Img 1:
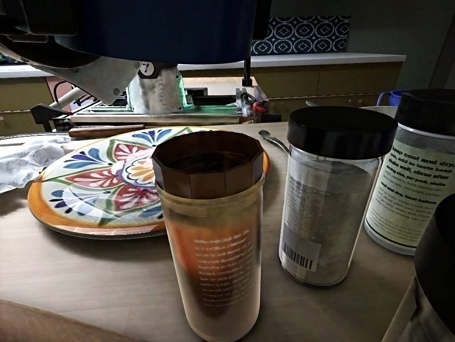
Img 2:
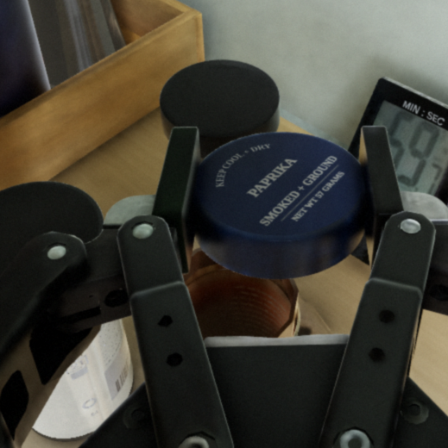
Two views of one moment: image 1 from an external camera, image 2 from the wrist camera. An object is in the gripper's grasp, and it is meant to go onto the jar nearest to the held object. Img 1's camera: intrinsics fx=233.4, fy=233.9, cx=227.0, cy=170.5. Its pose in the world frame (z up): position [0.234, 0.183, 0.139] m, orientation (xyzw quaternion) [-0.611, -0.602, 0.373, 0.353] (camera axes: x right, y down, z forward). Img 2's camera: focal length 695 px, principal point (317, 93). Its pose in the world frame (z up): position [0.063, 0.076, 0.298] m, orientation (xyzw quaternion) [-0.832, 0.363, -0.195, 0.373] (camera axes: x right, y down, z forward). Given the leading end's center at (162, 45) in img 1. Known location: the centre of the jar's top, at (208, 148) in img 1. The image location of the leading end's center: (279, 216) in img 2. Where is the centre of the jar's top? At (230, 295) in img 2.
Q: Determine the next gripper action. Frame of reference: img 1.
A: Swing the object's top 7 degrees left and 7 degrees away from the camera, pivoting on its leading end. Move the object 11.4 mm right and 10.3 mm away from the camera. Then push it straight on.

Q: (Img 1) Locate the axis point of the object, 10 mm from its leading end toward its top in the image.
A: (160, 1)

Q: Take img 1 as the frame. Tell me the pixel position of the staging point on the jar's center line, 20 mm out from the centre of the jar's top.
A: (204, 96)

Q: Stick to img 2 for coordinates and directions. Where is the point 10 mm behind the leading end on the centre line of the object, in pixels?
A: (279, 188)

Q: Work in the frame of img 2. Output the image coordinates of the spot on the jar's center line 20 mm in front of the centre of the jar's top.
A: (228, 257)

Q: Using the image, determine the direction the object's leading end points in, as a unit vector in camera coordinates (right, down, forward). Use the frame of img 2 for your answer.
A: [-0.02, 0.86, 0.51]

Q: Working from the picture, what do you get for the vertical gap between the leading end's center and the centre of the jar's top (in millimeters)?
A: 36.5 mm

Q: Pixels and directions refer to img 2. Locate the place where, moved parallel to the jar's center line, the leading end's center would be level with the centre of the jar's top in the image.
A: (277, 289)

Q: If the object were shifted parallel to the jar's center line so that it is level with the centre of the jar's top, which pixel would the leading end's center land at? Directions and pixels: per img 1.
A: (178, 161)

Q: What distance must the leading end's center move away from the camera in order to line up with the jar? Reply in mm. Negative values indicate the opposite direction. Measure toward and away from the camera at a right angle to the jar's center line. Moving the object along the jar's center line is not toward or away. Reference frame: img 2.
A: -1.6

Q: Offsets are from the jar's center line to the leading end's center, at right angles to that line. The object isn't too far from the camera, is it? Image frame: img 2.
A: Yes, it is.
